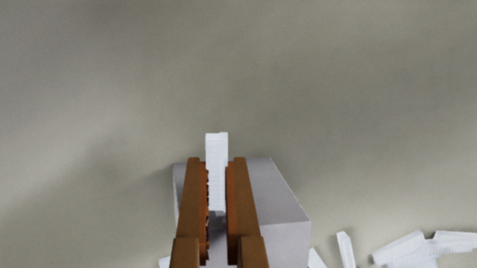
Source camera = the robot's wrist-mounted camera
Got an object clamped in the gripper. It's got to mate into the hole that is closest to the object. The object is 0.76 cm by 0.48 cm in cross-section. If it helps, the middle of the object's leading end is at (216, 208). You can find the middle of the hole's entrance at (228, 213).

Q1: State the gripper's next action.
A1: Swing the object's tail end 7 degrees to the far side, pivoting on its leading end. Twist it 9 degrees counterclockwise, as seen from its tail end. Move the object 4 mm right. Then slide it straight in.
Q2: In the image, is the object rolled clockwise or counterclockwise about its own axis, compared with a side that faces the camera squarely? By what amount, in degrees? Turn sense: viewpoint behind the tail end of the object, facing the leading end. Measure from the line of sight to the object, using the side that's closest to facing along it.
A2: clockwise, 1 degree
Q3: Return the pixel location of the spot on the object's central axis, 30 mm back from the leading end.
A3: (216, 138)
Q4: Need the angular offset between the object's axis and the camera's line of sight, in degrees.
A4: 53 degrees
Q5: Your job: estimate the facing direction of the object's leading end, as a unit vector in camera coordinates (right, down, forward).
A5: [-0.02, 0.88, 0.47]
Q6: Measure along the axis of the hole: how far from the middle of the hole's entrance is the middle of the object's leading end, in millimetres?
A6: 2 mm
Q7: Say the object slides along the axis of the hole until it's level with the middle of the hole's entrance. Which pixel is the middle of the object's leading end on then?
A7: (217, 213)
